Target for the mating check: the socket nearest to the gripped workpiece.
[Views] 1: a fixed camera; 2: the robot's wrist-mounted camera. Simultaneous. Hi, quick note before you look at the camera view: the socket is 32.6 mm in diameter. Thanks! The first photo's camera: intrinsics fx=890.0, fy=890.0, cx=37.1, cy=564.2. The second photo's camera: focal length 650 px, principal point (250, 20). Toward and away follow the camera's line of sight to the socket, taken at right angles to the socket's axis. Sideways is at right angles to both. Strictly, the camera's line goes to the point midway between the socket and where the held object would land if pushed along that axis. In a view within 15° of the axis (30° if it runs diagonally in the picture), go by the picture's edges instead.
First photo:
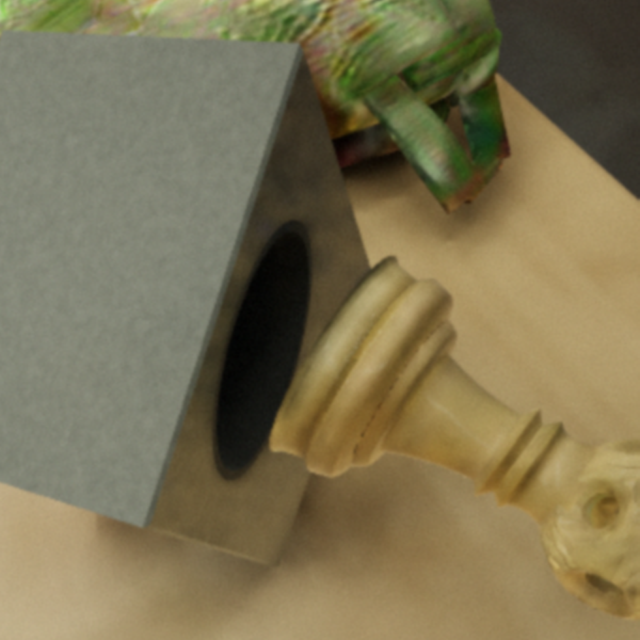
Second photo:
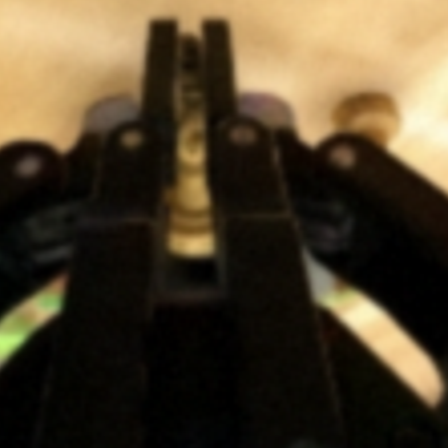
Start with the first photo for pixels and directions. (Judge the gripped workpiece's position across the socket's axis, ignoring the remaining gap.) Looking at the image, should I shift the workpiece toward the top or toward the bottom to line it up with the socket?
Shift it toward the bottom of the image.
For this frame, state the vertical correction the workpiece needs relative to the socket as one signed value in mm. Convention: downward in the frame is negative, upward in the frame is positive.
-1.5 mm
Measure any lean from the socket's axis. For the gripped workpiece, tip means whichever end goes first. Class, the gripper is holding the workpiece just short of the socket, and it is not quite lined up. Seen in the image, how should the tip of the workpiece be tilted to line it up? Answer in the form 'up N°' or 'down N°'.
down 17°
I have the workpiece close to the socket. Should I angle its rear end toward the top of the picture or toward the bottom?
Top
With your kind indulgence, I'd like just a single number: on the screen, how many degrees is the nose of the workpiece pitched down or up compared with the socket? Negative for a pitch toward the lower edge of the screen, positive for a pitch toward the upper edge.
+17°
